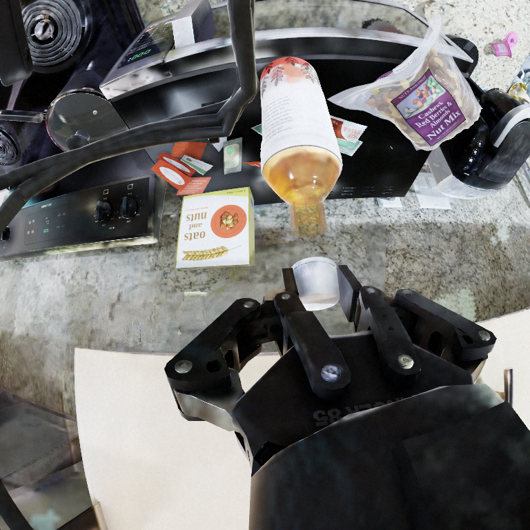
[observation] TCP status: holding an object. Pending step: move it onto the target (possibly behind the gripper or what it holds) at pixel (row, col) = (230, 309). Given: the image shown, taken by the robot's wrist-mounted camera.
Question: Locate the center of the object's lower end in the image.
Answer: (313, 269)
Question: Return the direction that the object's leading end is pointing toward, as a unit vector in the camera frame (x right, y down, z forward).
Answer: [0.00, -0.86, 0.52]
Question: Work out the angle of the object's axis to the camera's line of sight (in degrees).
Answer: 61°
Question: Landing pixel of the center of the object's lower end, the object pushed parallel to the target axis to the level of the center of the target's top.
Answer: (308, 230)
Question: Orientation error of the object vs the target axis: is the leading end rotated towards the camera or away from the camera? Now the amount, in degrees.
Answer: away, 13°
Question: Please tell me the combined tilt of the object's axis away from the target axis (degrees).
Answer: 13°
